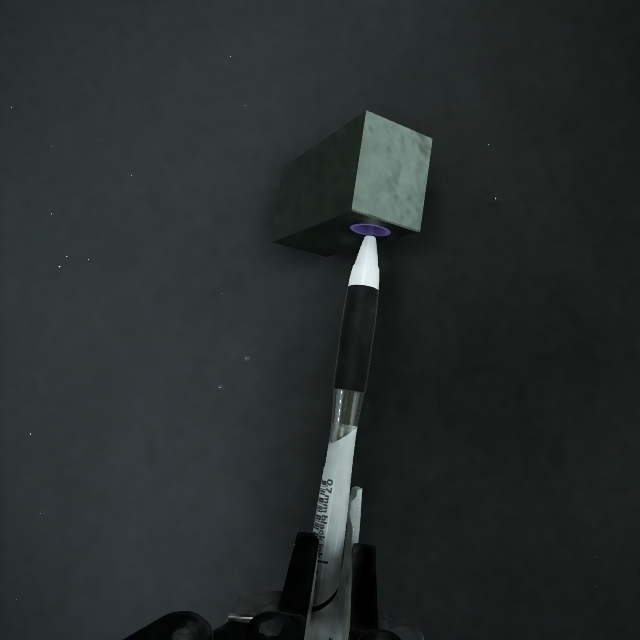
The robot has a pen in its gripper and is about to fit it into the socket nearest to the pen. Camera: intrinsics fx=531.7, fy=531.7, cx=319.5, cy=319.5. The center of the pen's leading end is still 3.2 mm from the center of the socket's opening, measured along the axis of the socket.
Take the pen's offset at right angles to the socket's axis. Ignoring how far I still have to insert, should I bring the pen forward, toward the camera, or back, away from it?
I should bring it back.
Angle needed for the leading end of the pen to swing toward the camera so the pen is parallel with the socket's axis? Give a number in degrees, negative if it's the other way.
5
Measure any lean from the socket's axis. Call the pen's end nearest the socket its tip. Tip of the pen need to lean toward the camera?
Yes
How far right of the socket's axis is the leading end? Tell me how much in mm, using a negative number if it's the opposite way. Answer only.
0
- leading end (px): [370, 237]
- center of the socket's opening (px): [370, 230]
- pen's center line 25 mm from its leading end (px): [360, 307]
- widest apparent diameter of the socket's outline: 33 px
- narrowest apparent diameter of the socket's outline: 9 px
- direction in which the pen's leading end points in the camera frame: [0.15, -0.97, 0.19]
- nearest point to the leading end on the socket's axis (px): [369, 239]
